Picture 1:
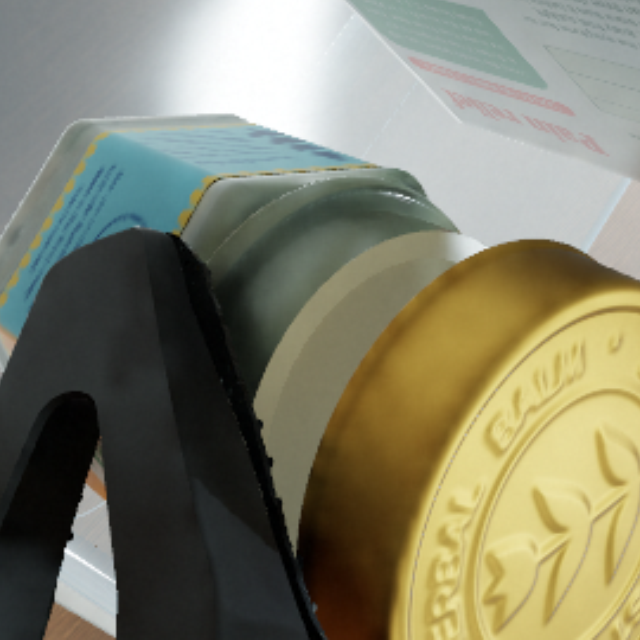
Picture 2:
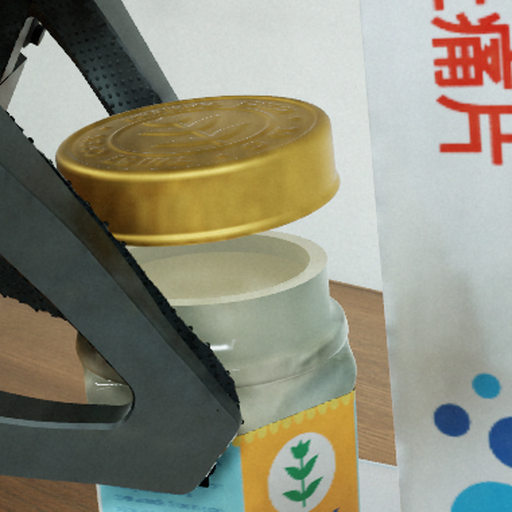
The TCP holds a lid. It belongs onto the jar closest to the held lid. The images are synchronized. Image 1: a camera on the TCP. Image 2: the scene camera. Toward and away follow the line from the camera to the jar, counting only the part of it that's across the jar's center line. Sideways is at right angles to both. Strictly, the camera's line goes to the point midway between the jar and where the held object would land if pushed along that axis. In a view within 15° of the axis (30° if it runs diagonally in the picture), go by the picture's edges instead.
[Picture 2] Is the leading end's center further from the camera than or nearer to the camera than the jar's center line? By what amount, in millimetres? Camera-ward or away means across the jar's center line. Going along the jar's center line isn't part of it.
Nearer, 0.1 mm
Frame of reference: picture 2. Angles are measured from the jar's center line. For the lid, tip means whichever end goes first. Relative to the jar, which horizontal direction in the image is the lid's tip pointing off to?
Right
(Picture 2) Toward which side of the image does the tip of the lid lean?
Right
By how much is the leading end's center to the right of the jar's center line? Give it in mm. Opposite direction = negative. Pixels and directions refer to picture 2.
-0.1
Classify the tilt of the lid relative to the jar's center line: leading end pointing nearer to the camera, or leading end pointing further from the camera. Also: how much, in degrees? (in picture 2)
Further, 2°
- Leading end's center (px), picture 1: [480, 468]
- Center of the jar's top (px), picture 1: [403, 424]
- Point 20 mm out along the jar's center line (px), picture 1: [570, 519]
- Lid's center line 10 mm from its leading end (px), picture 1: [572, 524]
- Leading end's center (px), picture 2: [200, 199]
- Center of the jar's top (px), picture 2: [205, 263]
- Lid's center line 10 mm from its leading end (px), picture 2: [191, 132]
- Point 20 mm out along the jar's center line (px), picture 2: [195, 130]
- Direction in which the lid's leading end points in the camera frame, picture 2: [0.13, 0.93, 0.33]
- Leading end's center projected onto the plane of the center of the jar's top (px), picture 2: [205, 264]
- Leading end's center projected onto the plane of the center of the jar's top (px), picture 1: [404, 425]
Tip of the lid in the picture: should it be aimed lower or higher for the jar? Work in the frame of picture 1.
lower
